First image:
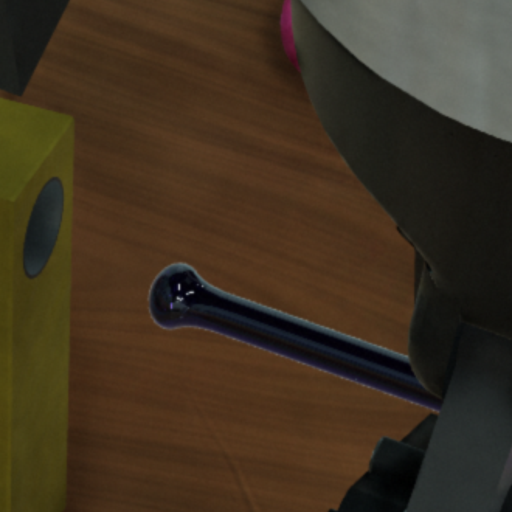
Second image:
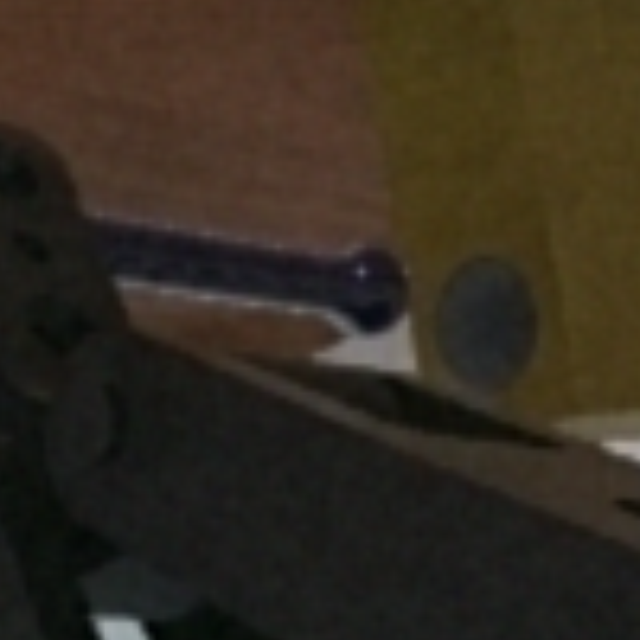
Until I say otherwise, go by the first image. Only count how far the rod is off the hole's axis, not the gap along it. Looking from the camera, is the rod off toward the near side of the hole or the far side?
Near side
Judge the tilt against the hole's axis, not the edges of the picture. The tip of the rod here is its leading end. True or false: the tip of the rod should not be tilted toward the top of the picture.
True
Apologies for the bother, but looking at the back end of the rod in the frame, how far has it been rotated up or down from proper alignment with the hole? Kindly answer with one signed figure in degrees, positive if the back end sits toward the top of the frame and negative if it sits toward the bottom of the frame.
-4°
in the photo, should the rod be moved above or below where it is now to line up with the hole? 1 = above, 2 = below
1
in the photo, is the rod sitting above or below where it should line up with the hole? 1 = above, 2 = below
2
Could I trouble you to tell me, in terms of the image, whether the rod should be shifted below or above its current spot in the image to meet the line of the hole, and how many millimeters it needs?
Above, 4.5 mm
